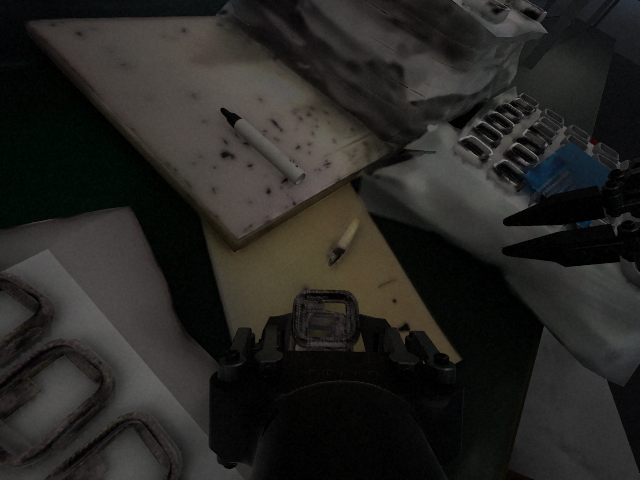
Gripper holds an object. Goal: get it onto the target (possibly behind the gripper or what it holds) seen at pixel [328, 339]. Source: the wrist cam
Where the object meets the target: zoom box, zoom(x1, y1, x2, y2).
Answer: zoom(260, 270, 420, 430)
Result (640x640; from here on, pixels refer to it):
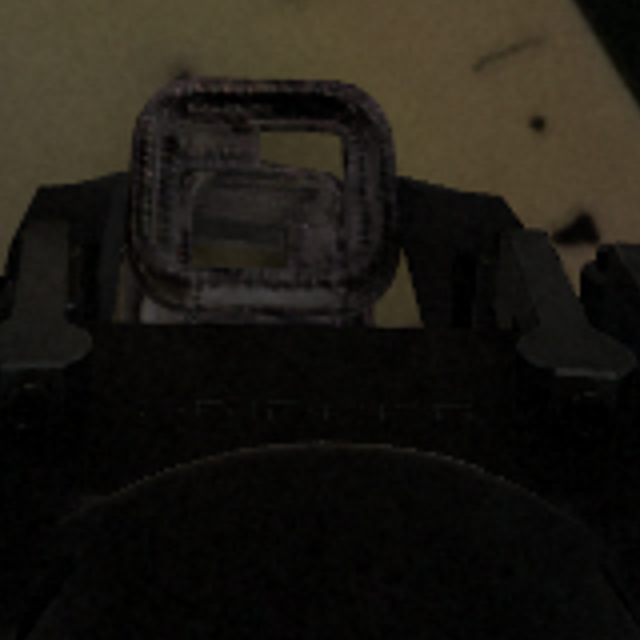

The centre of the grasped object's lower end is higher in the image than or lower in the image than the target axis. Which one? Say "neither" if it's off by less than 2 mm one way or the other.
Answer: Higher

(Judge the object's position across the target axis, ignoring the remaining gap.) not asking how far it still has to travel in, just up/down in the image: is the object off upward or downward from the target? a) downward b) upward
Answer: b

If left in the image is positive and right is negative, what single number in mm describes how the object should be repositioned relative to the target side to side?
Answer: -6.3 mm

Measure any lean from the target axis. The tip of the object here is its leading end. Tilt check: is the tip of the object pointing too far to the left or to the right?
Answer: right

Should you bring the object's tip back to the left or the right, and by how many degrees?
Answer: The left, 16°

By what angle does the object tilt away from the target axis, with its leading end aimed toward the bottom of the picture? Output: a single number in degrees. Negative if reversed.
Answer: +2

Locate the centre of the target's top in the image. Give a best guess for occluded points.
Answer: (275,278)

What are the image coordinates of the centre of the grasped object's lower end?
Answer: (262,204)

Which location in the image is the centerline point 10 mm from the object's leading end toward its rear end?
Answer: (264,180)

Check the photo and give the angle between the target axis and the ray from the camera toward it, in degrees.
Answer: 27

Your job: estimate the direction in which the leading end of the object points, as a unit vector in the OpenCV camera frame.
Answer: [-0.03, 0.64, 0.77]

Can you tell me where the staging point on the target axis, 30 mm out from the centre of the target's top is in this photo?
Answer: (333,221)

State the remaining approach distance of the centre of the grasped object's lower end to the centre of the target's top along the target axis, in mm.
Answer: 10.8 mm

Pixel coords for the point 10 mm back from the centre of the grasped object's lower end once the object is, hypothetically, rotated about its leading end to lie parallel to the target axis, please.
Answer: (279,183)

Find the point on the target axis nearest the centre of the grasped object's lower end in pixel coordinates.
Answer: (295,259)

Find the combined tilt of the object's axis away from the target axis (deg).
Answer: 16
